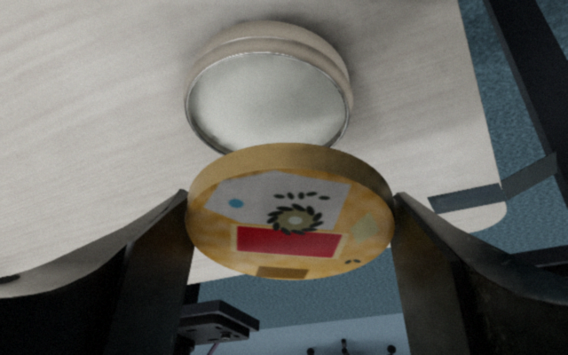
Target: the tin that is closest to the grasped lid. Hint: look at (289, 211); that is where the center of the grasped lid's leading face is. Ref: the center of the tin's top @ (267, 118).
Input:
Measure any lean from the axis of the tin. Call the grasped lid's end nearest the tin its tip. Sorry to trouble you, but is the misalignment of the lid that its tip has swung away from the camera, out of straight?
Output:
Yes
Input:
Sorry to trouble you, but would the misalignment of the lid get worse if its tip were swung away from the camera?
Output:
Yes
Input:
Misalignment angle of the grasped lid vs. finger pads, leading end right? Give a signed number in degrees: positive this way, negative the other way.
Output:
0.3
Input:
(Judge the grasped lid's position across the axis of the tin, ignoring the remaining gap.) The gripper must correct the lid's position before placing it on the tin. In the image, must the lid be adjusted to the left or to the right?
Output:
To the left
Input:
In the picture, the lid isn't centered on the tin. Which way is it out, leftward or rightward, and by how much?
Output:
Rightward, 10.6 mm
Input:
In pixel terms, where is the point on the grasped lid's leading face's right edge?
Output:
(390, 217)
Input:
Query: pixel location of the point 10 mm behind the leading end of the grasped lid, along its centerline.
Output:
(289, 237)
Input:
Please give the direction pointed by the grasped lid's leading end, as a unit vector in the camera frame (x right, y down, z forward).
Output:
[0.03, -0.78, 0.63]
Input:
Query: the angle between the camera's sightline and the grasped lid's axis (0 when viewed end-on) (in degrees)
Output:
55.8
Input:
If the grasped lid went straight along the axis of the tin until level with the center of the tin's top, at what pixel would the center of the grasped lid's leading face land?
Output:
(293, 120)
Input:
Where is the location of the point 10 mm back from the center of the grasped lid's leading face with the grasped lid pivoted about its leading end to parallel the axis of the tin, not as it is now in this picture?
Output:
(288, 237)
